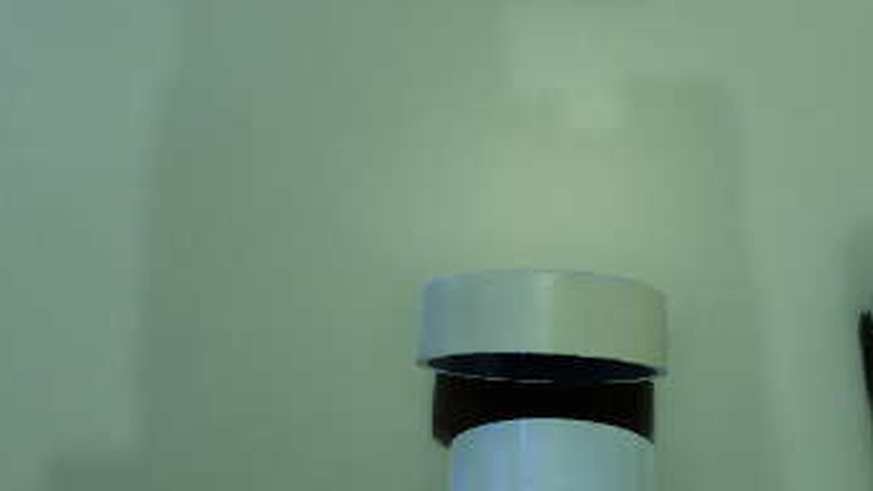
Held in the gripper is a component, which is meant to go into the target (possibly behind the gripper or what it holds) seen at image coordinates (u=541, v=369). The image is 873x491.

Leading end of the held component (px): [552, 450]
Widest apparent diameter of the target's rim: 230 px
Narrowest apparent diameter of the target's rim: 27 px
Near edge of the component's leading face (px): [554, 418]
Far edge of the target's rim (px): [542, 381]
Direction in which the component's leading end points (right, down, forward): [0.02, -0.79, 0.61]
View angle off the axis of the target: 83.7 degrees
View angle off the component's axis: 74.4 degrees
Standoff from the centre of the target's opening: 12 mm
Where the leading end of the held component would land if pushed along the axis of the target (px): [555, 370]
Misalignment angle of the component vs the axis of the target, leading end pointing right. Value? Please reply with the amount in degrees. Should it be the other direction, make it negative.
-0.6
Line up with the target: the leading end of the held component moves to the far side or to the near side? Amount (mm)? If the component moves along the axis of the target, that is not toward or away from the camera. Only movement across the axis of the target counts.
Can't tell exactly from this view: somewhere between 8 mm to the near side and 7 mm to the far side. A closer look or another angle would help.
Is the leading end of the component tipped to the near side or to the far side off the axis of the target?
Far side
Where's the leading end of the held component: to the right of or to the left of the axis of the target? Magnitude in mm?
Right, 2 mm
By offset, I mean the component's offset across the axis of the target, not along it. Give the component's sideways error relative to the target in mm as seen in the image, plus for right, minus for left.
+2 mm
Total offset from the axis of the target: 3 mm
